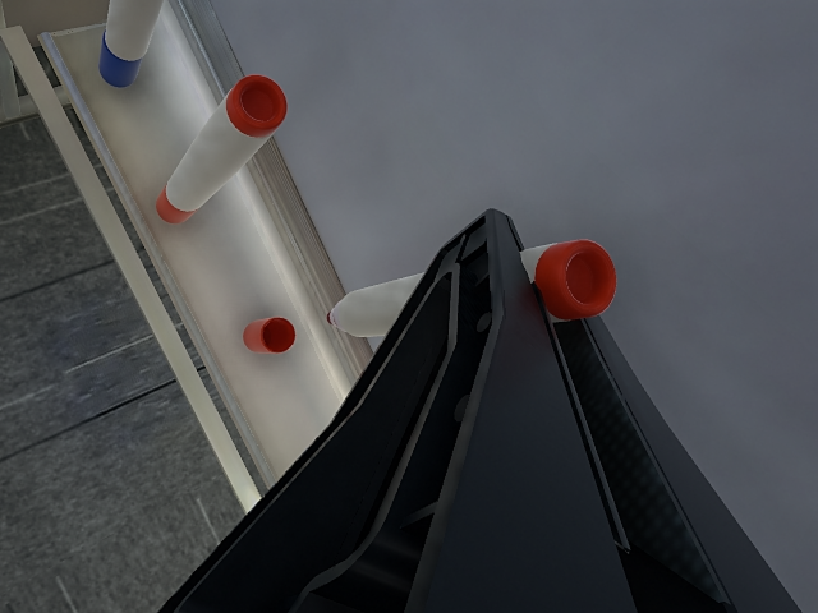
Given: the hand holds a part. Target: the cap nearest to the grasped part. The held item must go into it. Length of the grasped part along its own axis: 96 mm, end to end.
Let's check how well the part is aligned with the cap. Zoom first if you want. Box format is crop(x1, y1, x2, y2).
crop(240, 250, 390, 400)
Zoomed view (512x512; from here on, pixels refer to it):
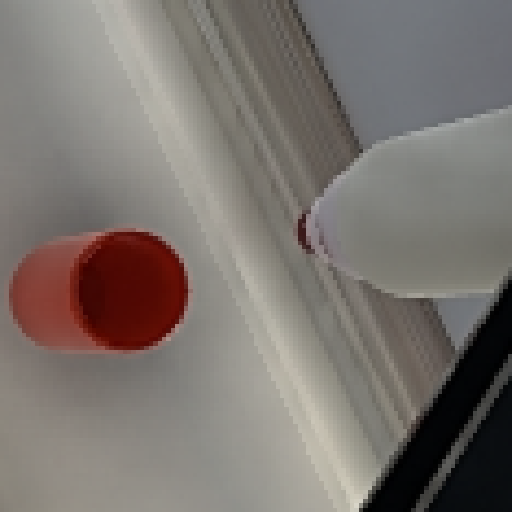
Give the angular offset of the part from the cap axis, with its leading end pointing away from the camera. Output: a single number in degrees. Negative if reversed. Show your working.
Leading end at (305, 233)
30 mm back along its center line: (469, 207)
If it were straight, that would be at (470, 215)
The difference has a component of 0.6 px towards the camera
At about 14.49 px/mm, that's 0.6 / 14.49 = 0.0 mm
Its rear end leans asin(0.0 / 30) = 0° that way
Answer: 0
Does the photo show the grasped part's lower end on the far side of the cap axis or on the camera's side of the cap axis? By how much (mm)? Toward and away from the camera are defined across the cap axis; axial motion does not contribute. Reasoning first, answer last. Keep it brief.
Leading end at (305, 233), cap at (130, 290)
Gap along the axis ≈ 30.3 mm
Pushed straight in, it lands at (185, 246)
Its miss has a component of 58.1 px away from the camera
Scale that way ≈ 11.33 px/mm
Offset = 58.1 / 11.33 = 5.1 mm
Answer: Far side, 5.1 mm
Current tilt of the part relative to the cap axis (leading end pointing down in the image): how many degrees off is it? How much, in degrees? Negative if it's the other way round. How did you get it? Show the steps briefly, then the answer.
Leading end at (305, 233)
30 mm back along its center line: (469, 207)
If it were straight, that would be at (470, 215)
The difference has a component of 8.1 px up in the image
At about 15.88 px/mm, that's 8.1 / 15.88 = 0.5 mm
Its rear end leans asin(0.5 / 30) = 1° that way, so its leading end points down in the image
Answer: 1
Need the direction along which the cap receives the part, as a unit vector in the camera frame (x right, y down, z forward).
[-0.45, 0.05, 0.89]
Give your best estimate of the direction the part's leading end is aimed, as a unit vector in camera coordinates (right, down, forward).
[-0.45, 0.07, 0.89]
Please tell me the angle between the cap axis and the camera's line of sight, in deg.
16°
